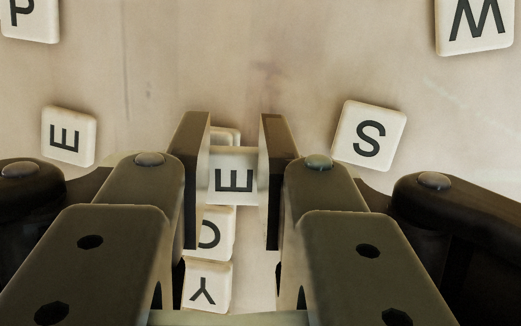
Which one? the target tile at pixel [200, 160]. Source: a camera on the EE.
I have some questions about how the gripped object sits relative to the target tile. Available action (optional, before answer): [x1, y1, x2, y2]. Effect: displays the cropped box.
[120, 20, 340, 240]
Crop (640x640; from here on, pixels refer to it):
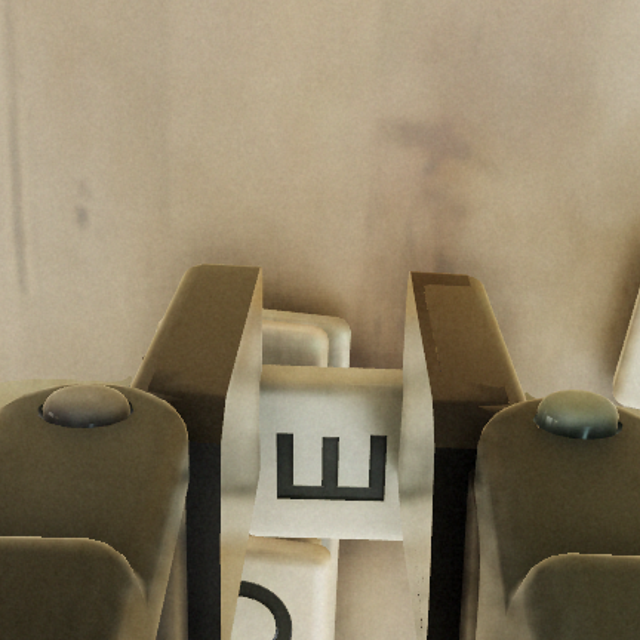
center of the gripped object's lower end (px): [334, 445]
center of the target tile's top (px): [234, 408]
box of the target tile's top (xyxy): [152, 316, 320, 498]
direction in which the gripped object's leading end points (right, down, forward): [-0.02, -0.51, 0.86]
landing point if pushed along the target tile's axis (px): [346, 427]
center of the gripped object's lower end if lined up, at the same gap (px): [217, 425]
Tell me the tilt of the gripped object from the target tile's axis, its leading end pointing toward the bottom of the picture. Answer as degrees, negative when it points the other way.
-12
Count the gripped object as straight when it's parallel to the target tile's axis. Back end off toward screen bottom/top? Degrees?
Toward screen bottom, 12°
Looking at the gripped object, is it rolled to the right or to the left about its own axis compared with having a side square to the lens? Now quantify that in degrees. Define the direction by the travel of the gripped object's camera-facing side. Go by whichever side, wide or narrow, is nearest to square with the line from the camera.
left, 2°
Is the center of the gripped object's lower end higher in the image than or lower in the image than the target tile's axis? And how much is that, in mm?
lower, 1.4 mm
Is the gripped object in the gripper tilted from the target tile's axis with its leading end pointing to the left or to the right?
left
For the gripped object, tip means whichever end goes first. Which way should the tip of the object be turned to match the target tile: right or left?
Right
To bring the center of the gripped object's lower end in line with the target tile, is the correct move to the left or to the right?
left
